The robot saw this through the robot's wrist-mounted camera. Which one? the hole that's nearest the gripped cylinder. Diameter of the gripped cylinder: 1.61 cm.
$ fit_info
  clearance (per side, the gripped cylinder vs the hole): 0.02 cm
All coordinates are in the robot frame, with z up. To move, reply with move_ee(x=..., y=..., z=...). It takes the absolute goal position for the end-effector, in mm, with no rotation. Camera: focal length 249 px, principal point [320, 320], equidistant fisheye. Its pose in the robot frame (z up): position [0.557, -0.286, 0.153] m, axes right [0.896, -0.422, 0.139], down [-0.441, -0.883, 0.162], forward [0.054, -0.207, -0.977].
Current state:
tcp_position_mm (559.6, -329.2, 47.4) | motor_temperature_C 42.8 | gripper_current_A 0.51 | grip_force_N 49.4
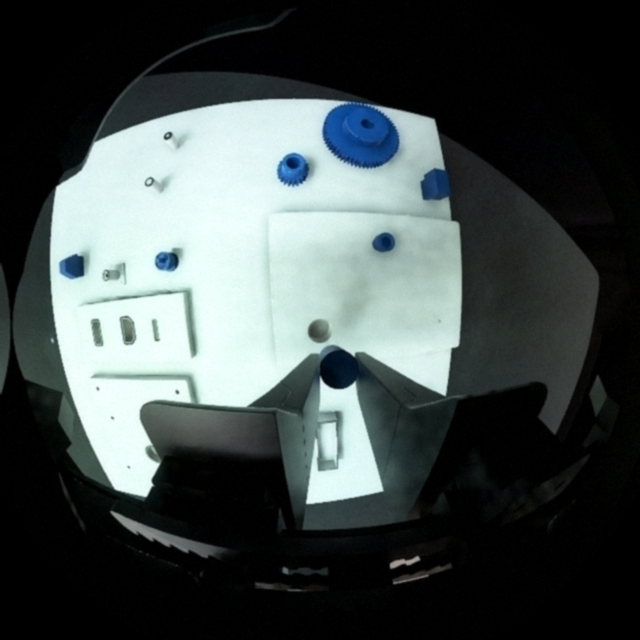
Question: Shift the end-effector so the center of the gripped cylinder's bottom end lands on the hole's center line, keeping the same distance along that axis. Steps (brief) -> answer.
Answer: Now at (559.6, -329.2, 47.4)
Move by (1.7, 12.0, 0.0)
x: 559.6 + 1.7 = 561.3
y: -329.2 + 12.0 = -317.2
z: 47.4 + 0.0 = 47.4
Final answer: move_ee(x=561.3, y=-317.2, z=47.4)

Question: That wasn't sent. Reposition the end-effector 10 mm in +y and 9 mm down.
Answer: move_ee(x=559.6, y=-319.2, z=38.4)
